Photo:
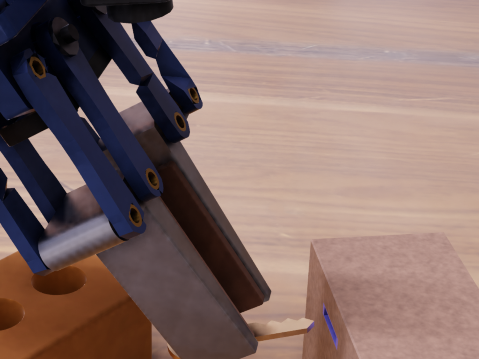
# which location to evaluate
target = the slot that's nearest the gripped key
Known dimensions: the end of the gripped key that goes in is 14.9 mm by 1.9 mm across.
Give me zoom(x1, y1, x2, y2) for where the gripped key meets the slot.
zoom(210, 199, 370, 359)
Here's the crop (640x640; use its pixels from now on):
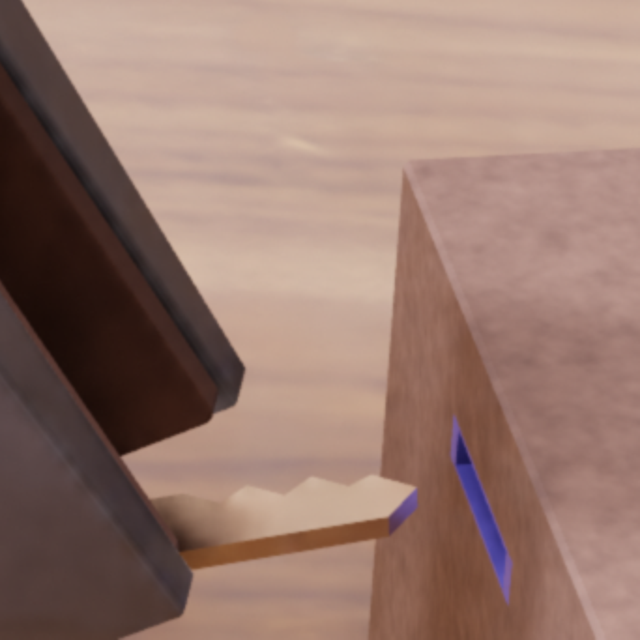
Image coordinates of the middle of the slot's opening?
(480, 507)
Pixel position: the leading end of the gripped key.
(417, 498)
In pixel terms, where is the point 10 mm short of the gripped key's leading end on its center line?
(290, 518)
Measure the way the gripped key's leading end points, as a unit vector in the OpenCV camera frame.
[0.98, -0.13, 0.12]
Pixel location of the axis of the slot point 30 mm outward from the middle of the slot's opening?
(98, 532)
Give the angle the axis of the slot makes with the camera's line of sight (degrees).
77
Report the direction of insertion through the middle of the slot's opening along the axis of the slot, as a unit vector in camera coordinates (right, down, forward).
[0.99, -0.04, 0.15]
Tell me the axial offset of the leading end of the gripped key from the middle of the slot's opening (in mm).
5.6
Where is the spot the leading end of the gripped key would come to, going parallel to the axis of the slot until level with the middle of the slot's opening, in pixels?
(489, 493)
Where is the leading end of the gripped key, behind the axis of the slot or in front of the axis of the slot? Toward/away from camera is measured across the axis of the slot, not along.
In front
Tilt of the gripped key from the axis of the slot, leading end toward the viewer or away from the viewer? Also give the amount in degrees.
3° toward
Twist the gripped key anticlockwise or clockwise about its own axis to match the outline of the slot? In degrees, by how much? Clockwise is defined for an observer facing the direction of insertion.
1° anticlockwise
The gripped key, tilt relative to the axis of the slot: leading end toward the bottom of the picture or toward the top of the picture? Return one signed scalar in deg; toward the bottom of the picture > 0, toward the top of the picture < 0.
-5
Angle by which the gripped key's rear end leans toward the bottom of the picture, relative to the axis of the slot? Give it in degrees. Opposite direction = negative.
5
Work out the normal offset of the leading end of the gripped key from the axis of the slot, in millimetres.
3.6
